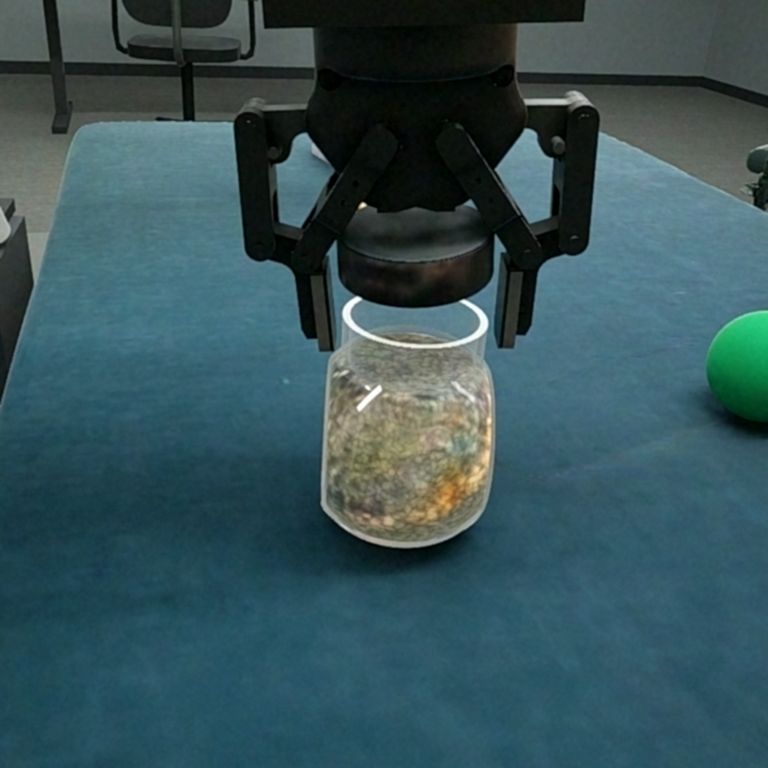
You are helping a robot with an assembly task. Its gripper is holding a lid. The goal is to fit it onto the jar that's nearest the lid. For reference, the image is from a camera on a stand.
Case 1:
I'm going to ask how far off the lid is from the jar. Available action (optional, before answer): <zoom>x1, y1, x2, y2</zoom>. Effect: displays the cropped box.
<zoom>270, 120, 550, 400</zoom>
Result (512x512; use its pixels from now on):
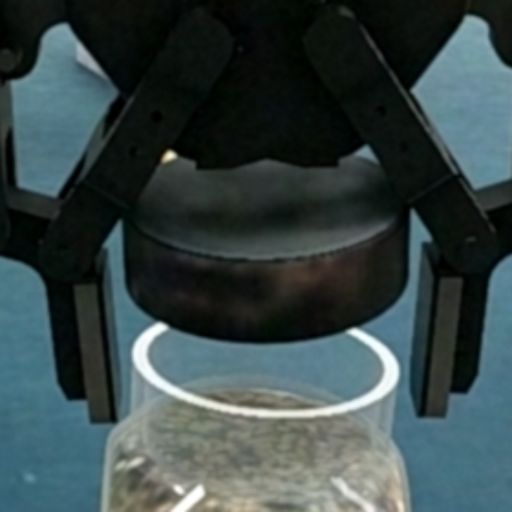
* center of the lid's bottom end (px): (266, 275)
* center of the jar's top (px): (265, 358)
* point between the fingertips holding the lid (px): (266, 413)
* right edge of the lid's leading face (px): (409, 275)
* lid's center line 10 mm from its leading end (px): (265, 236)
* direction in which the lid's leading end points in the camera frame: [0.03, 0.82, 0.57]
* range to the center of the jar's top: 35.7 cm
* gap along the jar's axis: 15 mm
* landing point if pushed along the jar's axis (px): (261, 335)
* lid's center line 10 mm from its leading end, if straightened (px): (269, 234)
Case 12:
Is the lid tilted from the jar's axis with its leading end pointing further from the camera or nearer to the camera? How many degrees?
6.9° further
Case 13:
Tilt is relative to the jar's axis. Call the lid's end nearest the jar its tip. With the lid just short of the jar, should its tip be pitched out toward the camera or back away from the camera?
Out toward the camera
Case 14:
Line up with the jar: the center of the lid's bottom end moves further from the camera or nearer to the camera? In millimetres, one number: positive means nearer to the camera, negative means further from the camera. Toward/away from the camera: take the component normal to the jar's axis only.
+14
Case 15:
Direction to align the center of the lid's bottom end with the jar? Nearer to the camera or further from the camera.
nearer
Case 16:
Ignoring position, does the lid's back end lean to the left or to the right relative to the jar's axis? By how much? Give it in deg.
4.8° left
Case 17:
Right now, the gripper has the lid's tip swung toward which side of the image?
Right
